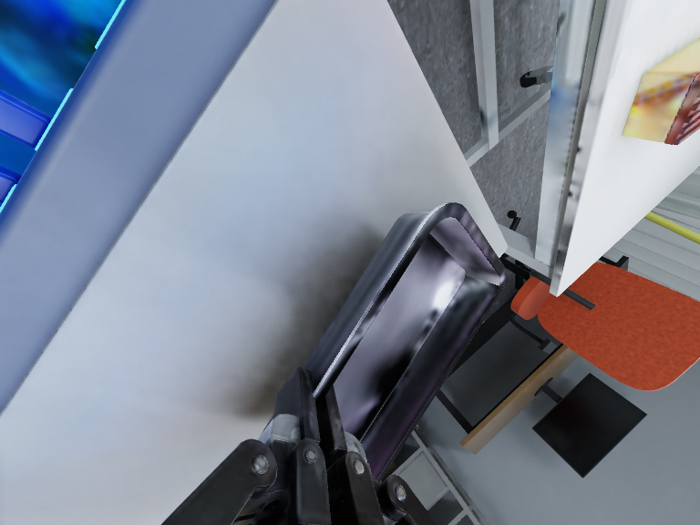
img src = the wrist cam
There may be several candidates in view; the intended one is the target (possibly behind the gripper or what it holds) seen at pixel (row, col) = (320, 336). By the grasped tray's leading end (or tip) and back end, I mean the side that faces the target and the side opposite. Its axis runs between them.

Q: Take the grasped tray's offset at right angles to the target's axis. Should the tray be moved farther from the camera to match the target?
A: No

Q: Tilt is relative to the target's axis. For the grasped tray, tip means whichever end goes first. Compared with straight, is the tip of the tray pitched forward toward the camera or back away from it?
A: The tip is pitched back away from the camera.

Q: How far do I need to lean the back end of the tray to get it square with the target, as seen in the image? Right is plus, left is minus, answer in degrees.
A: -7.6°

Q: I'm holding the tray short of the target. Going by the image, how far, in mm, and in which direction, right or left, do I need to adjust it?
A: 15 mm, right

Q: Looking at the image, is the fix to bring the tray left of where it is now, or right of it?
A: The fix is to bring it right.
